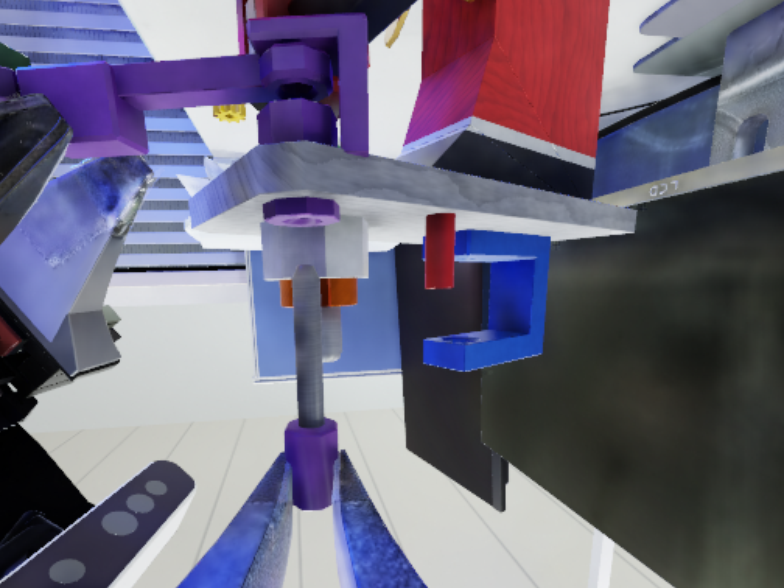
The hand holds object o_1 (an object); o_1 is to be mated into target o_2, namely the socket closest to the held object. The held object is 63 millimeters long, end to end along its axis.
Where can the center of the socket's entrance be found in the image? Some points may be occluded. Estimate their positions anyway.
[302, 221]

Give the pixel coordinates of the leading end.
[305, 264]

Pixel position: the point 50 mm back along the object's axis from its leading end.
[312, 454]

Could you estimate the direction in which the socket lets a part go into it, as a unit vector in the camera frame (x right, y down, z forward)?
[-0.03, -0.98, -0.20]

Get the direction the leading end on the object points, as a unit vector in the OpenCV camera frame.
[-0.02, -0.98, -0.19]

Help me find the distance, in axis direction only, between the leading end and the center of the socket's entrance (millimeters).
11.0 mm

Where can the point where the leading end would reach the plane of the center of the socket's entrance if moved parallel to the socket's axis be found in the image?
[303, 217]

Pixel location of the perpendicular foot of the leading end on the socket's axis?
[304, 265]
